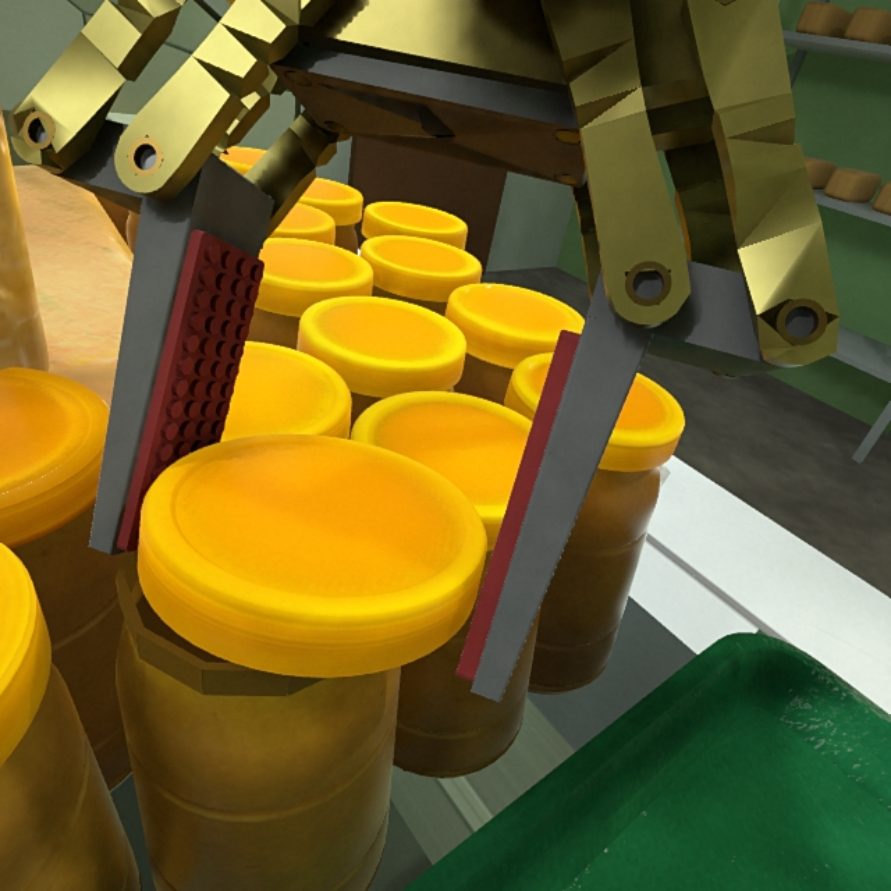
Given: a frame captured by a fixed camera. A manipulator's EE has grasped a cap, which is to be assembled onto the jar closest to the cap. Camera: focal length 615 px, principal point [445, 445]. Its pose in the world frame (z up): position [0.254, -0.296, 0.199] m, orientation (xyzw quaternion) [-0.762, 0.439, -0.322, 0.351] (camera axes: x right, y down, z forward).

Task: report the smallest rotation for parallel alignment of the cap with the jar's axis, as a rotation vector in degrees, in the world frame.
[2, -9, 0]

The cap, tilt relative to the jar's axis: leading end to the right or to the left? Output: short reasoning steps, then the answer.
Leading end at [319, 552]
10 mm back along its center line: [326, 505]
If it were straight, that would be at [323, 510]
The difference has a component of 3.4 px to the right
At about 5.87 px/mm, that's 3.4 / 5.87 = 0.6 mm
Its top leans asin(0.6 / 10) = 3° that way, so its leading end points to the left
So: left

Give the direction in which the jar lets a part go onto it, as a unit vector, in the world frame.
[0.00, 0.00, -1.00]

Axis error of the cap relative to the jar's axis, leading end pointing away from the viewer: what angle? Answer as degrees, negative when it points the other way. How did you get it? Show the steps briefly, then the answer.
If it were straight, the cap would be seen about 45° from end-on
It's seen about 55° from end-on
Its top leans 55 - 45 = 10° away from the viewer, so its leading end points toward the viewer
So: -10

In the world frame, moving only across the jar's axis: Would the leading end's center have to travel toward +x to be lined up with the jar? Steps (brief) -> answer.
Move to the right ≈ -9.6 mm, along [0.55, -0.83, 0.00]
Move away from the viewer ≈ 8.0 mm, along [0.83, 0.55, 0.00]
x: -9.6 × 0.55 + 8.0 × 0.83 = 1.4 mm
So: yes

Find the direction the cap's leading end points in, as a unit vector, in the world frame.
[-0.16, -0.04, -0.99]

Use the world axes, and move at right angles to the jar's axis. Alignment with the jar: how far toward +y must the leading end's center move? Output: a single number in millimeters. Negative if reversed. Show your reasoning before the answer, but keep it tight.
Move to the right ≈ -9.6 mm, along [0.55, -0.83, 0.00]
Move away from the viewer ≈ 8.0 mm, along [0.83, 0.55, 0.00]
y: -9.6 × -0.83 + 8.0 × 0.55 = 12.4 mm
So: 12.4

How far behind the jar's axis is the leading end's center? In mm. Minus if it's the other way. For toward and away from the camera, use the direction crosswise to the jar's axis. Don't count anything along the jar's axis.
-8.0

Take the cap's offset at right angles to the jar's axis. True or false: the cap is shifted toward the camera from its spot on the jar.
True
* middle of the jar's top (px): [266, 557]
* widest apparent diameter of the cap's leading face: 339 px
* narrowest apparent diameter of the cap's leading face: 201 px
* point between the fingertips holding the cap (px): [306, 609]
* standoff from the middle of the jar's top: 9.6 mm
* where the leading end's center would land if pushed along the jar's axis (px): [315, 589]
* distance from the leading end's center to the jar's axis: 12.5 mm
